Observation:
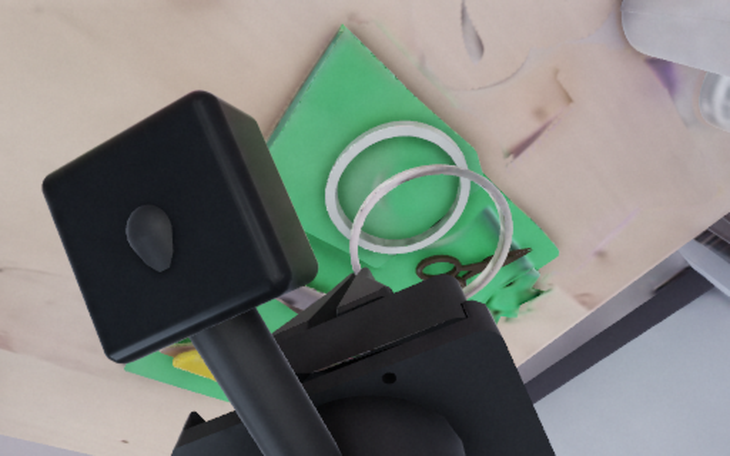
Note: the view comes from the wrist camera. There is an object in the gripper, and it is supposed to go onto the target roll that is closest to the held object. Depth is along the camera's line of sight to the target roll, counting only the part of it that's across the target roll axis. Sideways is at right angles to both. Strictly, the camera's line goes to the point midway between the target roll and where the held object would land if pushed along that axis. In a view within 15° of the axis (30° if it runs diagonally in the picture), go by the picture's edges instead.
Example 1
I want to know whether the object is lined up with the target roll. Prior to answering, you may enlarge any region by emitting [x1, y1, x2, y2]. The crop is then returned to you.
[230, 20, 570, 360]
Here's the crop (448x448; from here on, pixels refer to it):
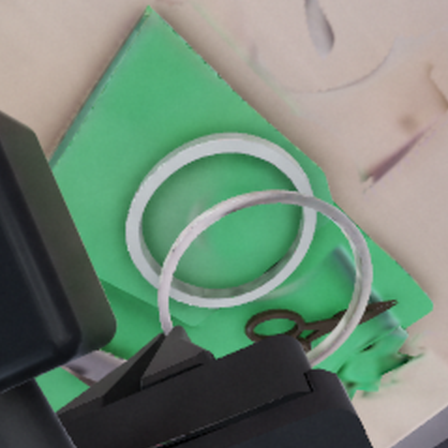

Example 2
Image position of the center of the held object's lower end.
(261, 293)

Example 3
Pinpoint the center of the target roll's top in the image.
(222, 232)

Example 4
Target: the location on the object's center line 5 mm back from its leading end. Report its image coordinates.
(264, 299)

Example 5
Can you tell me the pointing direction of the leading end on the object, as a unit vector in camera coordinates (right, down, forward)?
[-0.05, -0.42, 0.90]

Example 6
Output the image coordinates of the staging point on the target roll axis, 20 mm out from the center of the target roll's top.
(232, 255)

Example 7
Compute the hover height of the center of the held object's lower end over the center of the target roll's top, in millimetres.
39.0 mm

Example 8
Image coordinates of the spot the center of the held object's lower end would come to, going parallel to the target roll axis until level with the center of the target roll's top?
(239, 244)

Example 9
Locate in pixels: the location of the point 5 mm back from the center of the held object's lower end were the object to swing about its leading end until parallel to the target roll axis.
(265, 301)

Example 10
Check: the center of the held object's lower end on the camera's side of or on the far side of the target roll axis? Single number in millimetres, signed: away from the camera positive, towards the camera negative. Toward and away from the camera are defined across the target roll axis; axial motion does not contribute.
9.6

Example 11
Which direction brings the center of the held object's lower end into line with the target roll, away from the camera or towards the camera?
Towards

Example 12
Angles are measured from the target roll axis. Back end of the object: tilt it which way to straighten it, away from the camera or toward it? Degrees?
Away from the camera, 9.6°

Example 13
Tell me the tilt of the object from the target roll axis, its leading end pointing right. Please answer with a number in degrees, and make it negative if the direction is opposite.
0.7
